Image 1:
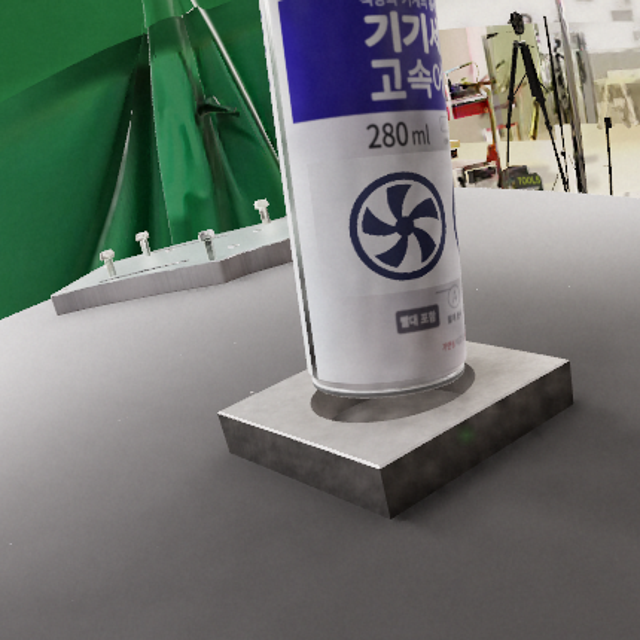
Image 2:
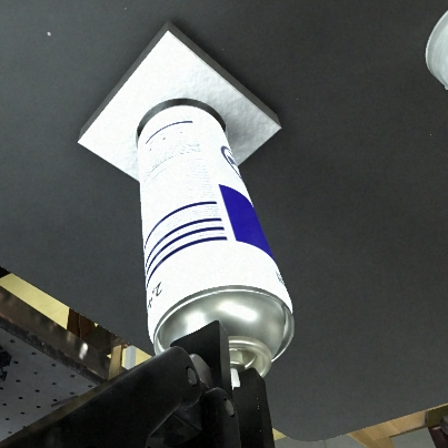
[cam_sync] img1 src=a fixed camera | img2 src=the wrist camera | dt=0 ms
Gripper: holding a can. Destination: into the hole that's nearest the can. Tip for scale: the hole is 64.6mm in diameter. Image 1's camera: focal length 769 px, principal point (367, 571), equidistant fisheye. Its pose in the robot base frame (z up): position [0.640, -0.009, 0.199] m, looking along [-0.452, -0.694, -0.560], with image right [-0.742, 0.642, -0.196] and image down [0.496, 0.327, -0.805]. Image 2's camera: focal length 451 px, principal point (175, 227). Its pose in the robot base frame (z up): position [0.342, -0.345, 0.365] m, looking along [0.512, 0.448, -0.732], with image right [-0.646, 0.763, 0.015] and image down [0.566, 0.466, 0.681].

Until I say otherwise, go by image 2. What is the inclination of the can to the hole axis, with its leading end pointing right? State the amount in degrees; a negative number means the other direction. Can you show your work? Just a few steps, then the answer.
Leading end at (181, 144)
50 mm back along its center line: (189, 183)
If it were straight, that would be at (183, 189)
The difference has a component of 6.8 px right
At about 1.64 px/mm, that's 6.8 / 1.64 = 4.1 mm
Its rear end leans asin(4.1 / 50) = 5° that way, so its leading end points left
So: -5

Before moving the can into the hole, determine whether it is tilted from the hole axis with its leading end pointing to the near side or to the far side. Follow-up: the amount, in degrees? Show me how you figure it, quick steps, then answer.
If it were straight, the can would be seen about 33° from end-on
It's seen about 28° from end-on
Its rear end leans 33 - 28 = 5° to the near side, so its leading end points to the far side
So: Far side, 5°

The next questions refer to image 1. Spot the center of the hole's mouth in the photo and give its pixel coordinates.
(391, 386)

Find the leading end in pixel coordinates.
(388, 374)

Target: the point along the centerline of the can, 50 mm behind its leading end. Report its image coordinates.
(374, 245)

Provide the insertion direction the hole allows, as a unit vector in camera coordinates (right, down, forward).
[0.20, 0.80, 0.56]

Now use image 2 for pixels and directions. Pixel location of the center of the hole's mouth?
(181, 140)

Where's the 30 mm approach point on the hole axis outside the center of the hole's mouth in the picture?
(182, 165)

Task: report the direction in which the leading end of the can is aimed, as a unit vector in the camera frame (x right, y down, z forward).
[-0.09, -0.61, 0.78]

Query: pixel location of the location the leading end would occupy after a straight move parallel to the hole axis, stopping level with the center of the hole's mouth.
(181, 140)

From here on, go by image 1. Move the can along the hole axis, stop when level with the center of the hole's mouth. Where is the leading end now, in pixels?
(390, 386)

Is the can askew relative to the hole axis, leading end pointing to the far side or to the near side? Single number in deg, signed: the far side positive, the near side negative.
-4

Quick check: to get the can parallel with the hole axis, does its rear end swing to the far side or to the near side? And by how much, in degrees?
Near side, 4°
